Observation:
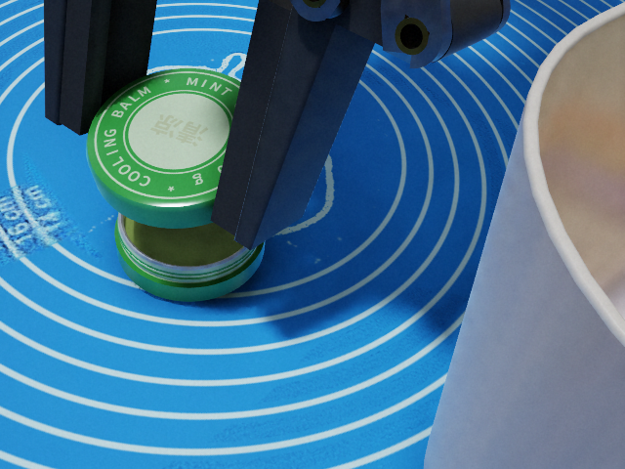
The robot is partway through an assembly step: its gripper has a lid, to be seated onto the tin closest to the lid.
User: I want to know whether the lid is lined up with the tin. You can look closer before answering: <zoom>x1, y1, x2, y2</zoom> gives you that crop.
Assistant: <zoom>0, 70, 360, 430</zoom>
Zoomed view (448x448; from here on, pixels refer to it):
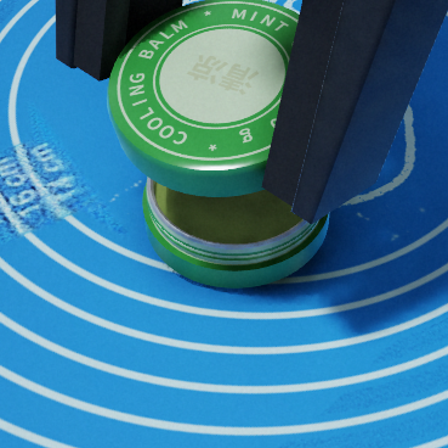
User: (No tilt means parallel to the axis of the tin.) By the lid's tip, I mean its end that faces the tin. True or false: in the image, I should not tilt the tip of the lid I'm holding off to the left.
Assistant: False
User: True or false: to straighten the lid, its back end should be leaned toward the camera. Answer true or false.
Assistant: false
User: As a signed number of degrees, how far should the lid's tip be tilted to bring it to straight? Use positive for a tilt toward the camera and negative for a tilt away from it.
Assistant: +7°
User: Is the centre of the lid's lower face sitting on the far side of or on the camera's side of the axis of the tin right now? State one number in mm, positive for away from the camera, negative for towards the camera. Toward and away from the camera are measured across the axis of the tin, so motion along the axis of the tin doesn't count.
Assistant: -5
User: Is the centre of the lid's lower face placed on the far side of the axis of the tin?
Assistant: No
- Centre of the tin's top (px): [237, 178]
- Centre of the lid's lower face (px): [229, 103]
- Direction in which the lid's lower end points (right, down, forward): [0.00, 0.55, 0.83]
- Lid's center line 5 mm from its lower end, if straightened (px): [228, 85]
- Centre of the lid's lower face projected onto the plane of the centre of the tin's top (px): [232, 195]
